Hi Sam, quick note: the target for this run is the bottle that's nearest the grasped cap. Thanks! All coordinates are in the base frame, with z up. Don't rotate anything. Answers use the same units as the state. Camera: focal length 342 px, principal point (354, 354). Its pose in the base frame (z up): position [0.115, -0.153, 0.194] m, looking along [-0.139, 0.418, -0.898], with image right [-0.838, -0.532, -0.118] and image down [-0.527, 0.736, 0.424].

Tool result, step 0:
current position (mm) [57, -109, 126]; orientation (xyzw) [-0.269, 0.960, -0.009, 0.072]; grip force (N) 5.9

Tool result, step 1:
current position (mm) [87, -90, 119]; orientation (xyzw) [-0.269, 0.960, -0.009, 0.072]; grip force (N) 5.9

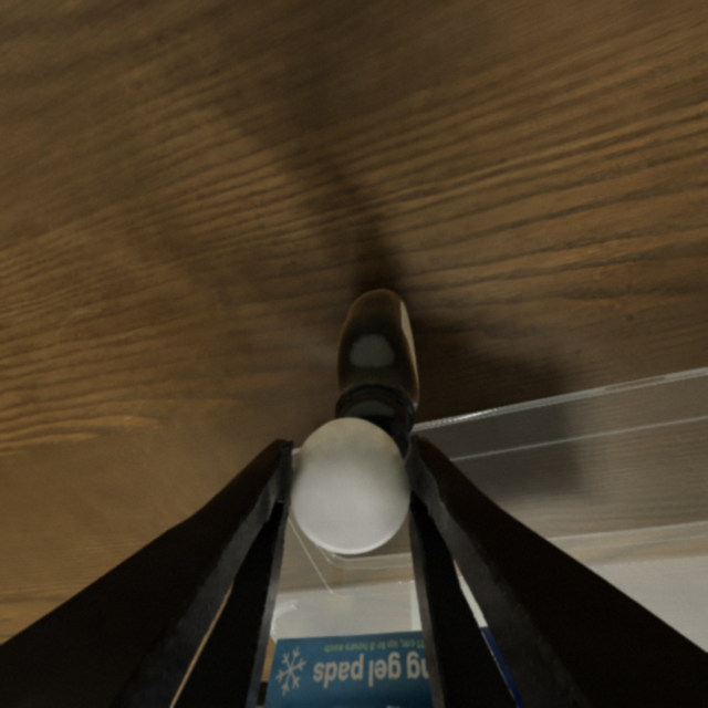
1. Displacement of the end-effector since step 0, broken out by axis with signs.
[30, 19, -7]
